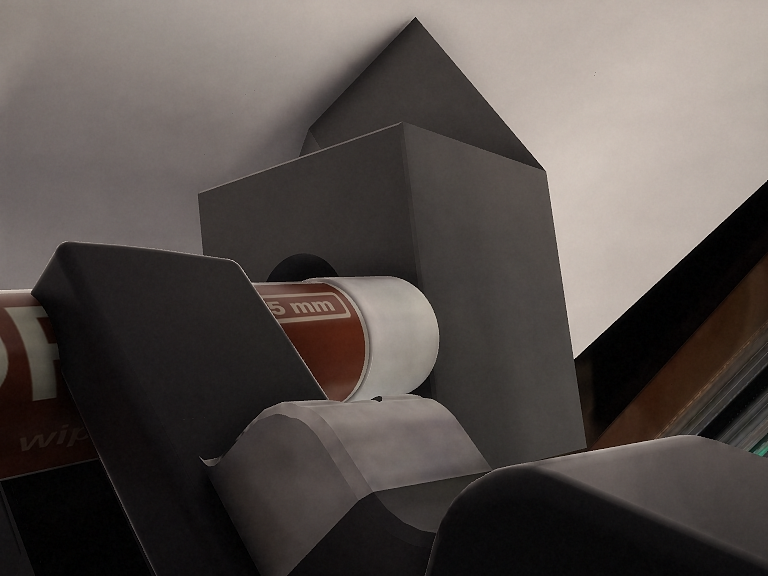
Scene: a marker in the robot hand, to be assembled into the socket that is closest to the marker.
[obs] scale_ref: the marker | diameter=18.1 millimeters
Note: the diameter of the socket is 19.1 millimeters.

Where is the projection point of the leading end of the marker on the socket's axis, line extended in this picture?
[292, 310]
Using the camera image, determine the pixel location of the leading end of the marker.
[388, 336]
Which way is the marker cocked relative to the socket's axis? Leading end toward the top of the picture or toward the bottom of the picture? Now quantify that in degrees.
up, 4°
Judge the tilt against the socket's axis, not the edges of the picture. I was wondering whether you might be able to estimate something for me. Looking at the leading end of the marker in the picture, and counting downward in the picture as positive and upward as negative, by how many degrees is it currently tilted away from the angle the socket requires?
-4°
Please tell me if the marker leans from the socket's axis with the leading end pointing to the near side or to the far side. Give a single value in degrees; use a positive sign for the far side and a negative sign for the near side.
1
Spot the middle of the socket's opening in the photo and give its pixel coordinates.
[301, 310]
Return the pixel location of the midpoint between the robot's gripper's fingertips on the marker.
[92, 342]
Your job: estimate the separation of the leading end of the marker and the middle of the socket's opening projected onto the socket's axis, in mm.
2 mm
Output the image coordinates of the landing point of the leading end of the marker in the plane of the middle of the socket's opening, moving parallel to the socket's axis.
[397, 336]
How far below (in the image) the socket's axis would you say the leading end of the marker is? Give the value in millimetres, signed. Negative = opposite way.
4
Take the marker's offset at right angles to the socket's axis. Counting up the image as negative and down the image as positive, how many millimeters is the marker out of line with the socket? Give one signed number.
+4 mm
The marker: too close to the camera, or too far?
Too close
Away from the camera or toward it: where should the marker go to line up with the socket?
Away from it
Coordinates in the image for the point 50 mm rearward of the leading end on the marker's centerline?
[118, 369]
